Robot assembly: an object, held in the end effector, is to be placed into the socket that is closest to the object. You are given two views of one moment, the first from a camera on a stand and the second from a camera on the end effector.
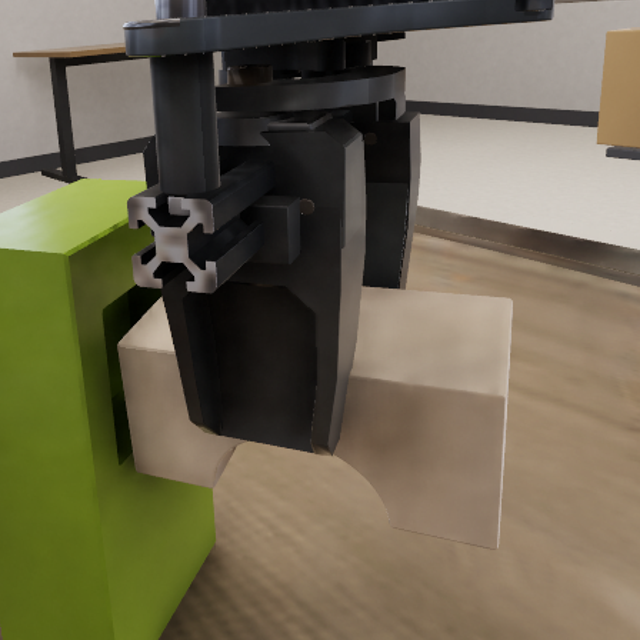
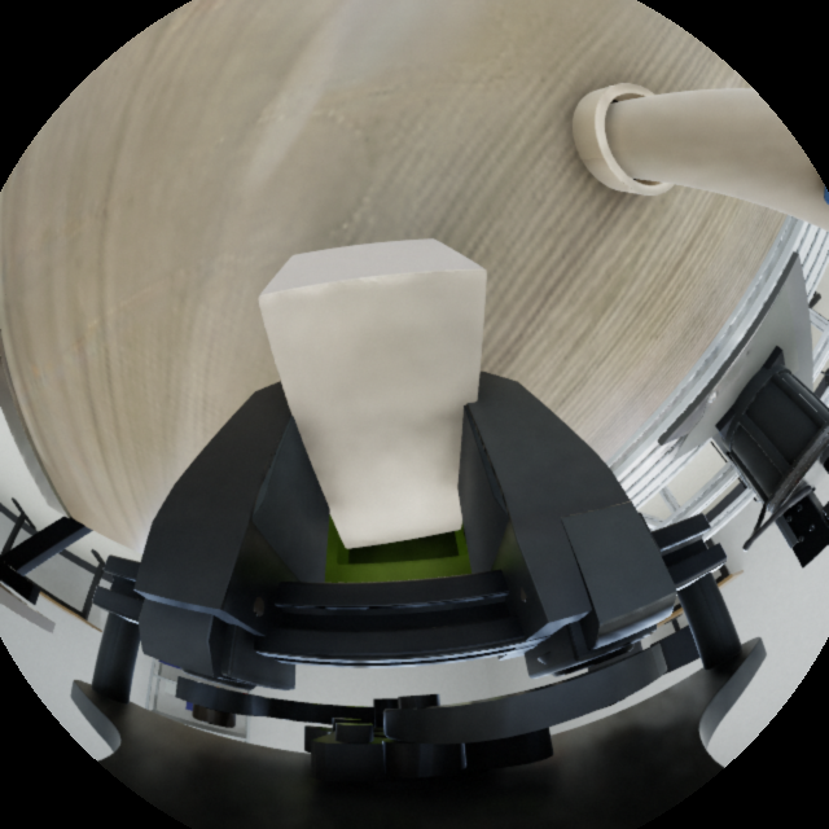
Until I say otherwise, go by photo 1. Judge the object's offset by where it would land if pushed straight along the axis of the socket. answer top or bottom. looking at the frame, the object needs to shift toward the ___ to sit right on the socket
top
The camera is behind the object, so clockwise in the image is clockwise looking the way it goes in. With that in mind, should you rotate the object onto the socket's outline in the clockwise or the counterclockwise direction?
Rotate it in the clockwise direction.
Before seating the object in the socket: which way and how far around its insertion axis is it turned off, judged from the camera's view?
counterclockwise 6°
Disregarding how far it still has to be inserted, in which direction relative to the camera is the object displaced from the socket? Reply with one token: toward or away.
away
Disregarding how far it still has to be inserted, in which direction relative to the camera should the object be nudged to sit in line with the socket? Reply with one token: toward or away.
toward
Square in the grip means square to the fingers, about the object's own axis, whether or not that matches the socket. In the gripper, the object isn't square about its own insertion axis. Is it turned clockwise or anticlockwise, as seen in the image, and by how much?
anticlockwise, 7°
